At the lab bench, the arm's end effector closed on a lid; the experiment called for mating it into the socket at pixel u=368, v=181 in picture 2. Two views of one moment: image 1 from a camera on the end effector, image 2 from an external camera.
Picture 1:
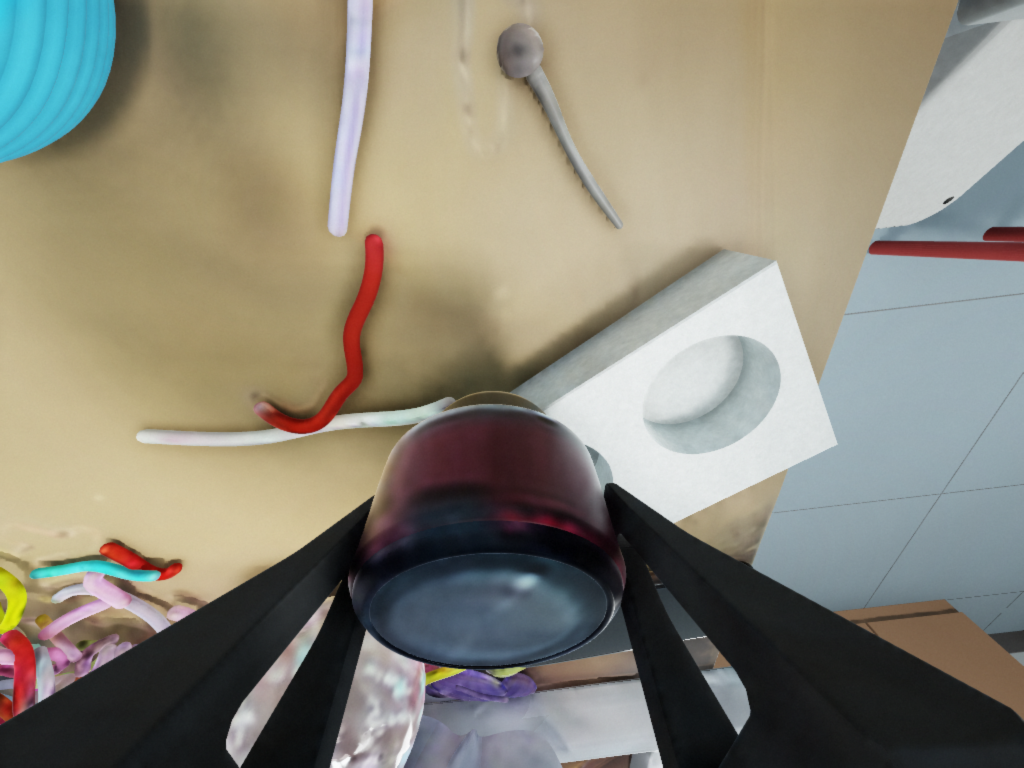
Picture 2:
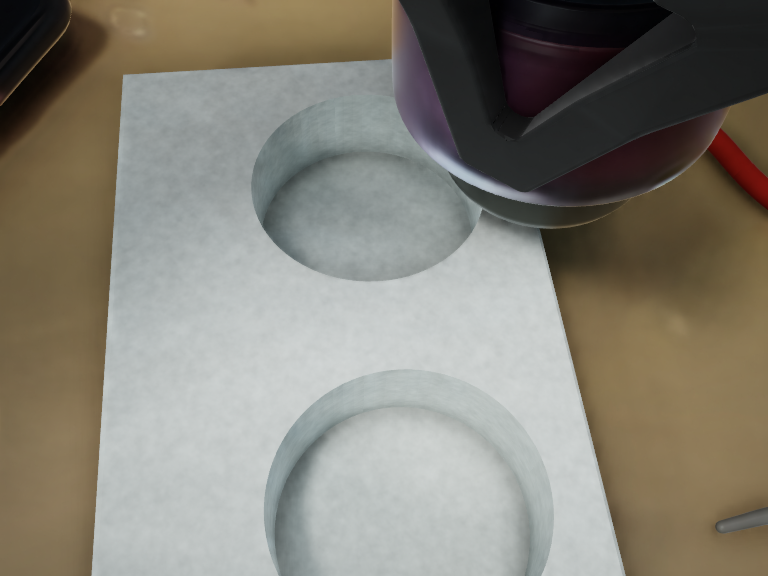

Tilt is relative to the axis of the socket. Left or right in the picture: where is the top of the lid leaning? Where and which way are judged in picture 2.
Left
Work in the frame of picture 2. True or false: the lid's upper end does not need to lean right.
false
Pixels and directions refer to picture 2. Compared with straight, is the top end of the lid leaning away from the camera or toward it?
Away
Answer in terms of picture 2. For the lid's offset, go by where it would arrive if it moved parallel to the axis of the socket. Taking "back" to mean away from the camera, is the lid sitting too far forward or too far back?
too far back
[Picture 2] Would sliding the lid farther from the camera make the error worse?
Yes
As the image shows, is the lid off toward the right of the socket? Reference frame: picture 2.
Yes
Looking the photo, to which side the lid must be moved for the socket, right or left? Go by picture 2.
Left
